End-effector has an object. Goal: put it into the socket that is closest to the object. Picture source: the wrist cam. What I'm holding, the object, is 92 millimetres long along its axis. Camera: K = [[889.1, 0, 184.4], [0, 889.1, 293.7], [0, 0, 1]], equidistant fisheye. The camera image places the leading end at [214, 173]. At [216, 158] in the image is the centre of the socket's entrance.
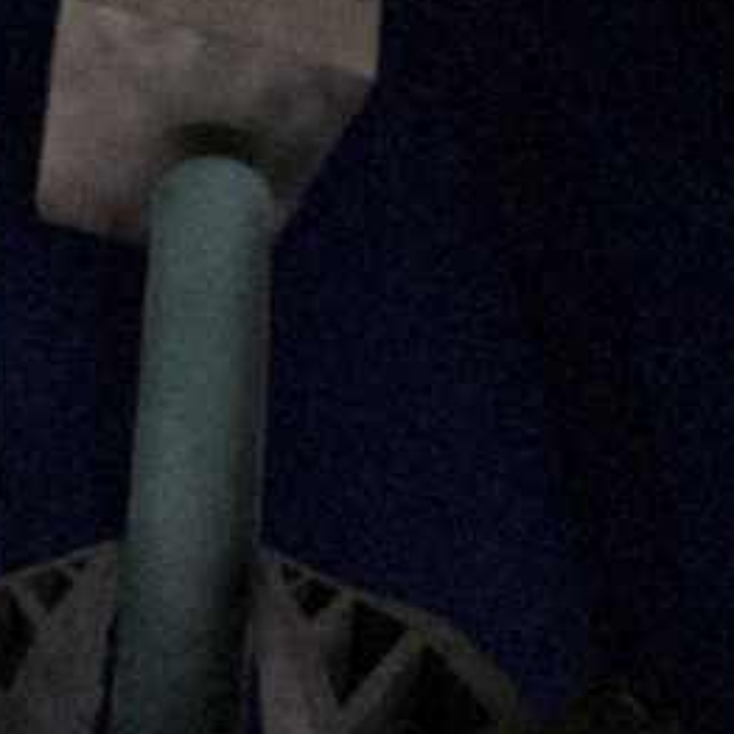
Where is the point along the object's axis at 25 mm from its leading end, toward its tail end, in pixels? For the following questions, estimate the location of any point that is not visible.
[204, 326]

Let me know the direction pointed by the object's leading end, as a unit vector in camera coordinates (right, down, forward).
[0.07, -0.94, 0.34]

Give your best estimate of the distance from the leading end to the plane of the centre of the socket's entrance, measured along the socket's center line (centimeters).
0.13 cm

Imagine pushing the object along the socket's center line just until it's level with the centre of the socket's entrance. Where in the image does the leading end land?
[215, 166]

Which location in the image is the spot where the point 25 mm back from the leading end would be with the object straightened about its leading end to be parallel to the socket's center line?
[185, 316]

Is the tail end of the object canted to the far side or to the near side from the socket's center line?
Far side

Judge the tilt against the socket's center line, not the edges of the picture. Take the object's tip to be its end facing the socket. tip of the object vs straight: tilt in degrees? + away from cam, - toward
-6°

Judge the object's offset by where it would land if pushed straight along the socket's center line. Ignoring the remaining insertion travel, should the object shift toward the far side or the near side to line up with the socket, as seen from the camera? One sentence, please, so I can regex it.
It should shift toward the near side.

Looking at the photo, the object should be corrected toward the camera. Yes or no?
Yes
